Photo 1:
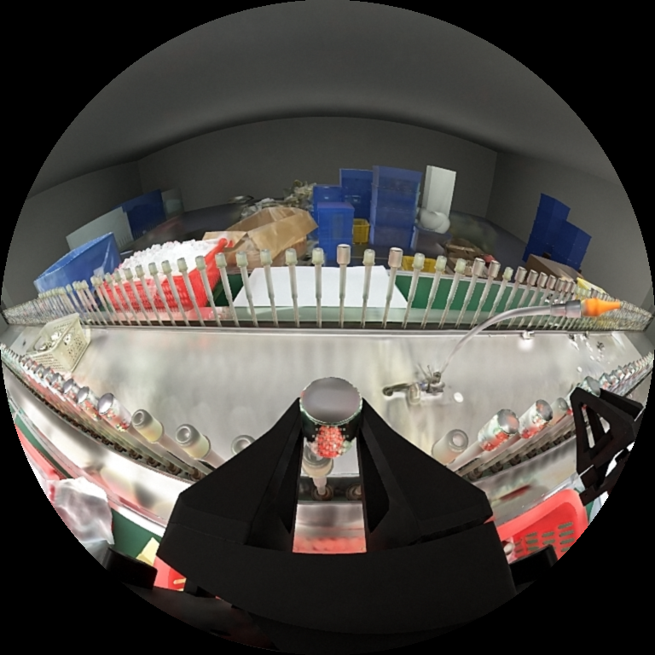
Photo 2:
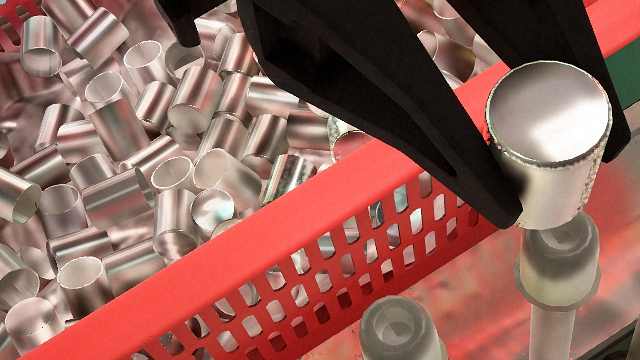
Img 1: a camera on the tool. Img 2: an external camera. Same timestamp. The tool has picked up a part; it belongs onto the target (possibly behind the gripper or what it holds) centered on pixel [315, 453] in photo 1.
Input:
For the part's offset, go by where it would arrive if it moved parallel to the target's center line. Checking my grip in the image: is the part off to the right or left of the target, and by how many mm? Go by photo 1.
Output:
Right, 8.5 mm
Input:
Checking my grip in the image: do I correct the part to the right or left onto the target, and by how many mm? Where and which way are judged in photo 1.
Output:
Left, 8.5 mm
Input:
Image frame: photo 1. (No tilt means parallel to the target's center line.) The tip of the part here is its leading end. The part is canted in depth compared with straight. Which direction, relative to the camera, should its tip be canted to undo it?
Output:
Away from the camera
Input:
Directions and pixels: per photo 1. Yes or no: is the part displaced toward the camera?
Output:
Yes
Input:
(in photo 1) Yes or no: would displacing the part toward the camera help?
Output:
No
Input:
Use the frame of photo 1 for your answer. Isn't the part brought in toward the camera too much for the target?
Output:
Yes
